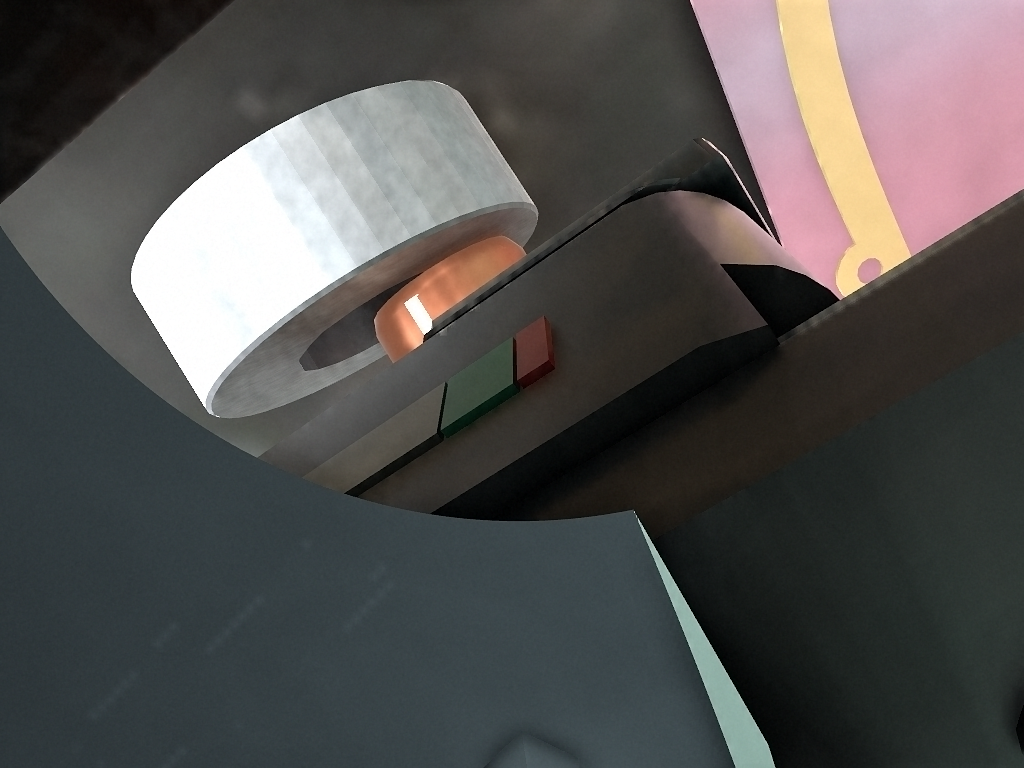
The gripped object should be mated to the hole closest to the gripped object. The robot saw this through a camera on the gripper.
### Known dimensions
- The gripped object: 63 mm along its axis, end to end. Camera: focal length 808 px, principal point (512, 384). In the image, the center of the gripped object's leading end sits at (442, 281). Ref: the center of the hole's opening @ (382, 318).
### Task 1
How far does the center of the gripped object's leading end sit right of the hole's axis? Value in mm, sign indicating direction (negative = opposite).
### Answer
+11
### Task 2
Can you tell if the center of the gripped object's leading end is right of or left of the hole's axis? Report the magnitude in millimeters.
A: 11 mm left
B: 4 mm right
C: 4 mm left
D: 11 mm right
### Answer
D
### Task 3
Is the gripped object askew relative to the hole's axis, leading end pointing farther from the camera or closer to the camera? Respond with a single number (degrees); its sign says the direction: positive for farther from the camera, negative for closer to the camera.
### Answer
-1
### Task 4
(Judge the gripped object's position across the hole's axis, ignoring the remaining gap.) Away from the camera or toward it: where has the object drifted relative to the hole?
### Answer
Toward it
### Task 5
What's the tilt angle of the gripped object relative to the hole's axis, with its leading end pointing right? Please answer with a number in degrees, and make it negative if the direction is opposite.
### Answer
0
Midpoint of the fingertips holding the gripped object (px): (520, 380)
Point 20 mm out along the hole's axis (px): (450, 425)
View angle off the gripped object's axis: 78°
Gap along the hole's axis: 1 mm
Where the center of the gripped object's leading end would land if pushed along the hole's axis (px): (438, 275)
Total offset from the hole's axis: 12 mm
